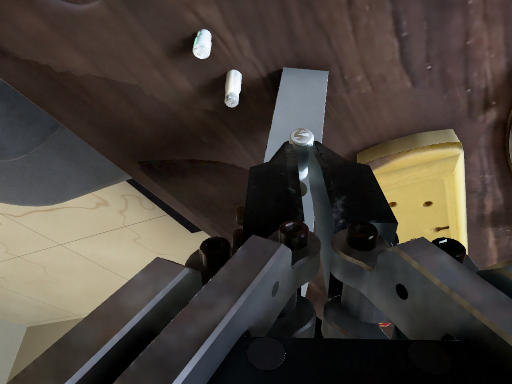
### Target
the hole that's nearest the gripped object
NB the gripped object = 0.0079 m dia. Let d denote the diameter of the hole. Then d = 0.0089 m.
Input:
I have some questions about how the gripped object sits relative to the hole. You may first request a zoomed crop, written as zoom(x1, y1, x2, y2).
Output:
zoom(230, 110, 390, 270)
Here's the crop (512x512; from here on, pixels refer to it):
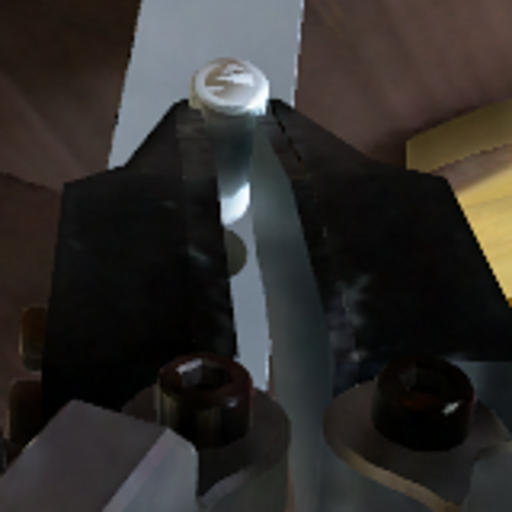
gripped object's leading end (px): (218, 204)
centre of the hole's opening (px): (212, 252)
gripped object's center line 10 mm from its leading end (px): (223, 144)
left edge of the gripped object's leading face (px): (188, 201)
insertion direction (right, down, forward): [0.02, 0.58, 0.81]
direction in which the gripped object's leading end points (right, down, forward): [0.03, 0.60, 0.80]
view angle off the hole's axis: 37°
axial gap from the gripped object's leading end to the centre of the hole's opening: 18.1 mm
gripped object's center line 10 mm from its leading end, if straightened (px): (224, 145)

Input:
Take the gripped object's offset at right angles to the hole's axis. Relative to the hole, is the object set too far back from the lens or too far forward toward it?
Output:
Too far forward toward the lens, 6.5 mm.

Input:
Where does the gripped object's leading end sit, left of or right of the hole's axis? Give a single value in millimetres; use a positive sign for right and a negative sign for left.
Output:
-0.1

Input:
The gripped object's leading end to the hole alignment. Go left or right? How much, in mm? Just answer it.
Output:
right, 0.1 mm

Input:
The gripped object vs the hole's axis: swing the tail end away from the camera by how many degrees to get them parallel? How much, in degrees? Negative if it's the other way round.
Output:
-1
